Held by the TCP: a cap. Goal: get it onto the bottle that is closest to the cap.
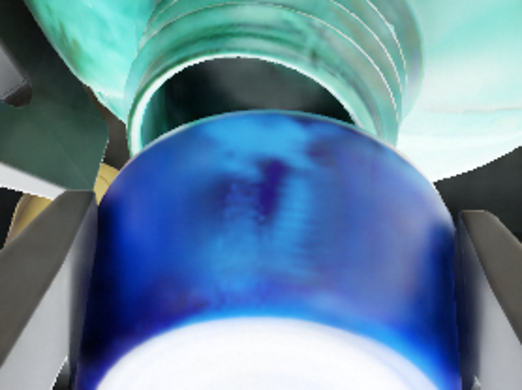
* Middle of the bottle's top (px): (249, 154)
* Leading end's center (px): (273, 243)
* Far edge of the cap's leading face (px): (243, 358)
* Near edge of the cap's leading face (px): (309, 109)
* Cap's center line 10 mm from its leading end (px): (270, 330)
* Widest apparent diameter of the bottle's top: 259 px
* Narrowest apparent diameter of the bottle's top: 197 px
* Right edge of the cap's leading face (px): (450, 270)
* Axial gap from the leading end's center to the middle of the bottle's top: 12 mm
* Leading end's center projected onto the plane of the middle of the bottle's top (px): (291, 160)
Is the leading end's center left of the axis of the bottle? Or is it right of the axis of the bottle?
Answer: Right
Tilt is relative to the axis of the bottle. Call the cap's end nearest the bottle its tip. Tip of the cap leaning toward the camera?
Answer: Yes
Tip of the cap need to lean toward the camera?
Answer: No
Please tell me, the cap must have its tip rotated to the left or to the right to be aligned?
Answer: To the right.
